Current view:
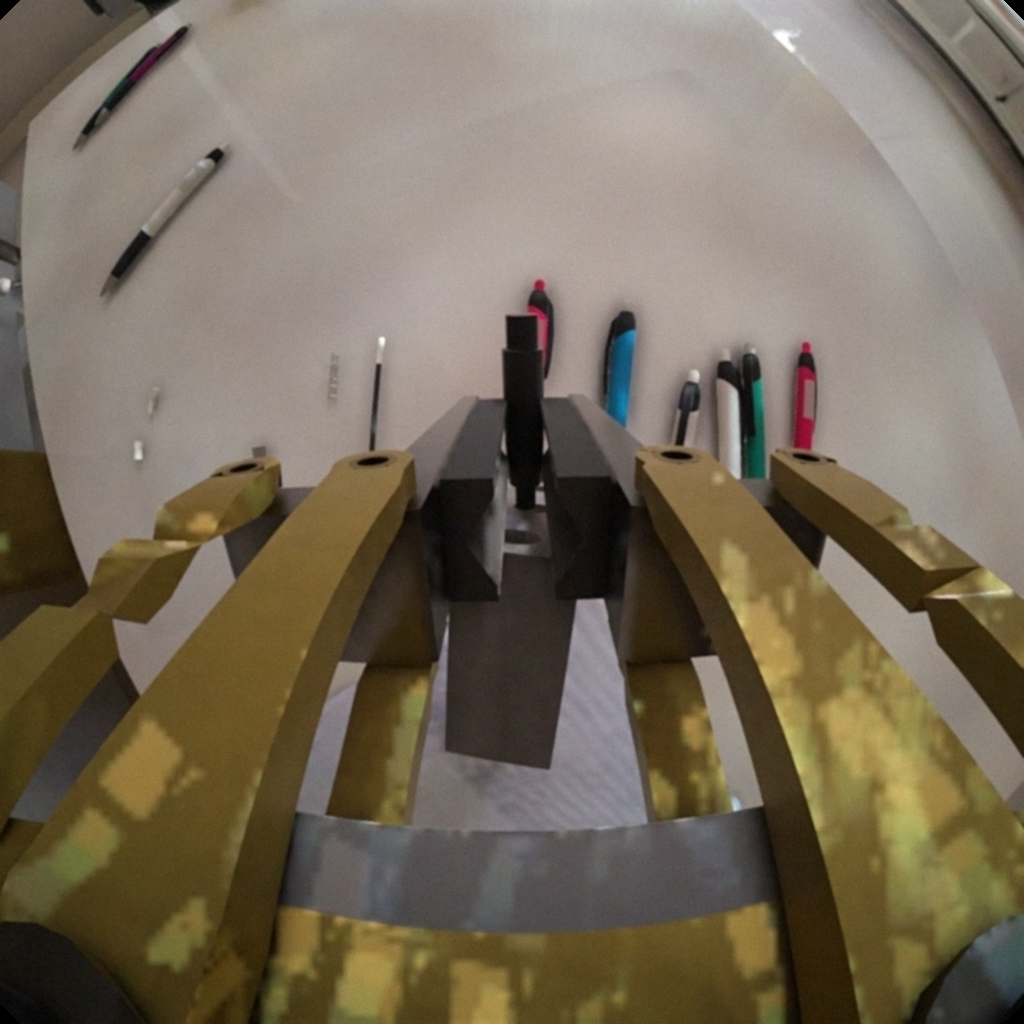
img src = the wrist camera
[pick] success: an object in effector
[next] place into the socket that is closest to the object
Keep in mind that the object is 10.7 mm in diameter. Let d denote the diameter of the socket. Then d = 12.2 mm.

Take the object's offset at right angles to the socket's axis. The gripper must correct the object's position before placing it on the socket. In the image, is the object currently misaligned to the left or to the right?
To the left
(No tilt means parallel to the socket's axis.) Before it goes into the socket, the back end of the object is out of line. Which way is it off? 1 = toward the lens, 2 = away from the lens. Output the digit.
1
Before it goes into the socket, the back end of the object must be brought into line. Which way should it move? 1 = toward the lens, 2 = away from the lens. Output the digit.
2
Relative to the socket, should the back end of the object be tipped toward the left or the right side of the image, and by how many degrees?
Toward the right side, 6 degrees
